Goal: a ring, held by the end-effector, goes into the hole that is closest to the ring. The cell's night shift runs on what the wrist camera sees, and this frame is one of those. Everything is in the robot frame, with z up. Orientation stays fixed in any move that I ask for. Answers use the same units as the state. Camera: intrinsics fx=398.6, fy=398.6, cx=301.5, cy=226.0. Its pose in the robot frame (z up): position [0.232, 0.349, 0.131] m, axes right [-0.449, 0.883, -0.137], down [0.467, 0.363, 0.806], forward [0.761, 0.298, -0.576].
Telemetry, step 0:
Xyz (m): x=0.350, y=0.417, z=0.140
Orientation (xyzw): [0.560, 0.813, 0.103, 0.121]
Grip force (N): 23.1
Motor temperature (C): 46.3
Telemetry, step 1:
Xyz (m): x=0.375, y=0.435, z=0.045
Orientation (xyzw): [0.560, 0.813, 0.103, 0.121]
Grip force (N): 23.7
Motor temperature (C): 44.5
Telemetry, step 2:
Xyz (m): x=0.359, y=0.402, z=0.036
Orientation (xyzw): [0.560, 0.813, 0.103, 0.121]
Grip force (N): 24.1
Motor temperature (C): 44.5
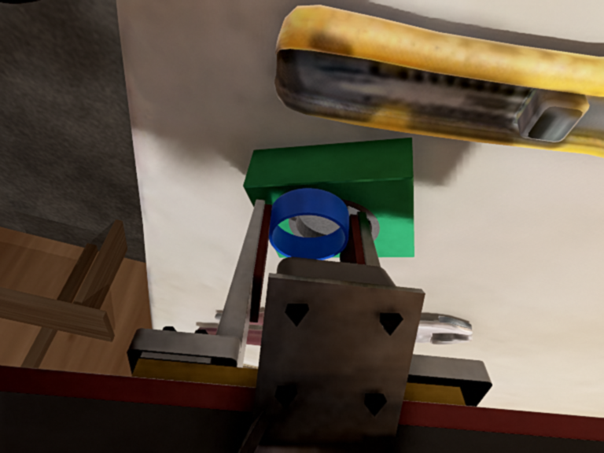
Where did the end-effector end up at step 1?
x=0.375, y=0.435, z=0.045
